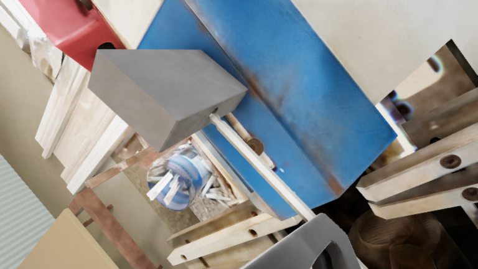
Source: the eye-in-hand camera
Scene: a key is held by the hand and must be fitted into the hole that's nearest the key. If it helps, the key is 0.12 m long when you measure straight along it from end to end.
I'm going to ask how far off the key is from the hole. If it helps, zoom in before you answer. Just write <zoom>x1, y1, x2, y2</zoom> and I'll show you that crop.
<zoom>180, 70, 280, 170</zoom>
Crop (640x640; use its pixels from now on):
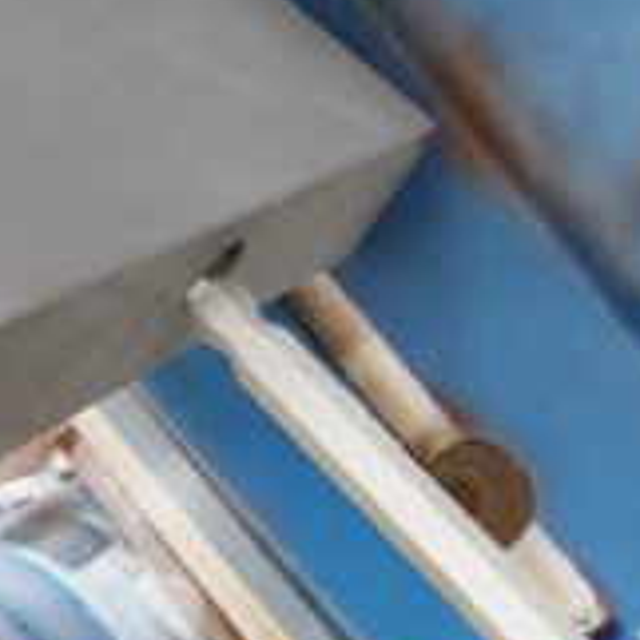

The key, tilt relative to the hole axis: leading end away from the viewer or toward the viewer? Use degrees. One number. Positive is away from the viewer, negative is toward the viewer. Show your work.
If it were straight, the key would be seen about 77° from end-on
It's seen about 70° from end-on
Its tail end leans 77 - 70 = 7° toward the viewer, so its leading end points away from the viewer
Answer: 7

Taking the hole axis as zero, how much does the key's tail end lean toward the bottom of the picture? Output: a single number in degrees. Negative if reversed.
4
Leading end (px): (199,289)
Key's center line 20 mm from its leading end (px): (369,464)
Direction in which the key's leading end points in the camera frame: [-0.68, -0.70, 0.21]
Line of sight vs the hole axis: 77 degrees
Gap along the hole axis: 0.5 mm
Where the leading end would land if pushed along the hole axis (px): (194,285)
